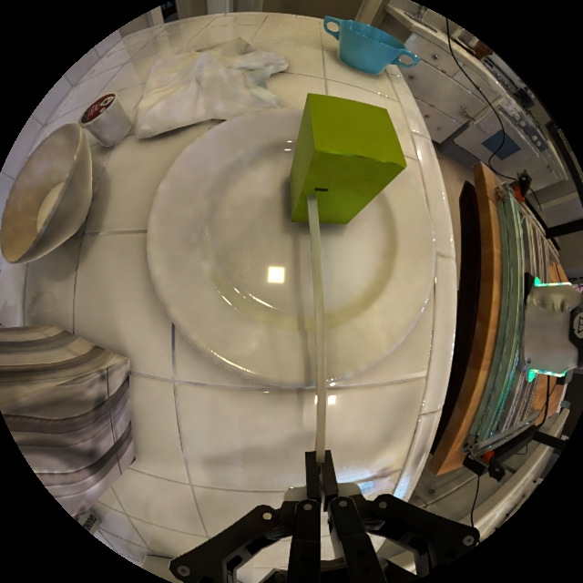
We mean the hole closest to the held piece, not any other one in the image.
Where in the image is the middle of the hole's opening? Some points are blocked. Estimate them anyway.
(321, 189)
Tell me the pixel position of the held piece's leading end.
(311, 195)
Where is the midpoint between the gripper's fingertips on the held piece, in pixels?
(317, 459)
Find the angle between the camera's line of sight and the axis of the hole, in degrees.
60°
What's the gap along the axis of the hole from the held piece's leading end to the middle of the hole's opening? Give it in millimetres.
1.3 mm
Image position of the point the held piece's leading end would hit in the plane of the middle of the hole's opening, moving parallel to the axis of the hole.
(311, 193)
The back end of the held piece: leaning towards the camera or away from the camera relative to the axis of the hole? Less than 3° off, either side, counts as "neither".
neither
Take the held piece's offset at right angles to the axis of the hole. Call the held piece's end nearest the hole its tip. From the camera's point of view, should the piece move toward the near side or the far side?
Toward the near side.
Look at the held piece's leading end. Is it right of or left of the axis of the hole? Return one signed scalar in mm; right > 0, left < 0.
-5.2
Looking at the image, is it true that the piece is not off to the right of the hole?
Yes
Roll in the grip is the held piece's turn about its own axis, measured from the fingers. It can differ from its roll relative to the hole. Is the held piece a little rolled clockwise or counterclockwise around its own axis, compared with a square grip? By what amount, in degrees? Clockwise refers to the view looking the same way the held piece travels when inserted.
Hard to tell from this view: somewhere between 13° clockwise and 33° counterclockwise. I'd look again from closer, or from another side.
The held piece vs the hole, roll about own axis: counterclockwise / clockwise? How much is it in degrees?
Can't tell exactly from this view: somewhere between 5° counterclockwise and 51° counterclockwise. A closer look or another angle would help.
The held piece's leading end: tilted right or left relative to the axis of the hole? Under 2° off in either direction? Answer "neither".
neither
